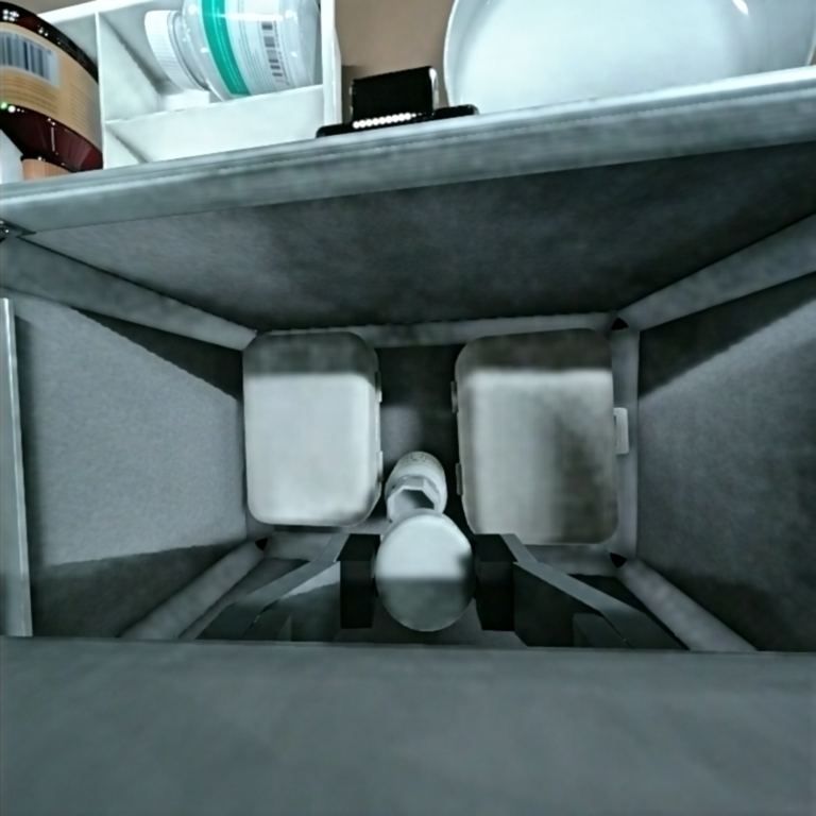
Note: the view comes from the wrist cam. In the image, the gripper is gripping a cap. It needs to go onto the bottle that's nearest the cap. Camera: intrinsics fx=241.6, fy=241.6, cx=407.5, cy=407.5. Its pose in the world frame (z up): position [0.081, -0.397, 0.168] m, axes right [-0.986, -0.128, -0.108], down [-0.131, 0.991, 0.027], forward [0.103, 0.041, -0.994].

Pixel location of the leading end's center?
x=423, y=554

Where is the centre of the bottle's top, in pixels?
x=412, y=511

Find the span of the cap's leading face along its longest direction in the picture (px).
97 px

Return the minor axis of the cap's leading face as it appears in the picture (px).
86 px

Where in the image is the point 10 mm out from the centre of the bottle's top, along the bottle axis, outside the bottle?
x=409, y=522

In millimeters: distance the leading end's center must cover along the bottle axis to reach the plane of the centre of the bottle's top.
26 mm

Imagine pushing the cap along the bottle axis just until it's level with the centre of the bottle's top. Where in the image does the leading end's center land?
x=425, y=517

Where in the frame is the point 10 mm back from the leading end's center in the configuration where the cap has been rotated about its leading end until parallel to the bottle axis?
x=421, y=575

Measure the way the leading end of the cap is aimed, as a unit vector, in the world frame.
[0.06, 0.28, -0.96]

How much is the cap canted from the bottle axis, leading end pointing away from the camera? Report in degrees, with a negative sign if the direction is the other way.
+16

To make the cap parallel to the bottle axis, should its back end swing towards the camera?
no

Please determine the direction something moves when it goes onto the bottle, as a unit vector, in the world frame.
[0.00, 0.00, -1.00]

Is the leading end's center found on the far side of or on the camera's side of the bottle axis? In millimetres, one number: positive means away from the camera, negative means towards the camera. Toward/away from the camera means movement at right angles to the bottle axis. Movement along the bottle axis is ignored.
+2

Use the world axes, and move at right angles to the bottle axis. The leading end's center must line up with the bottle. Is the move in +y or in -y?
-y
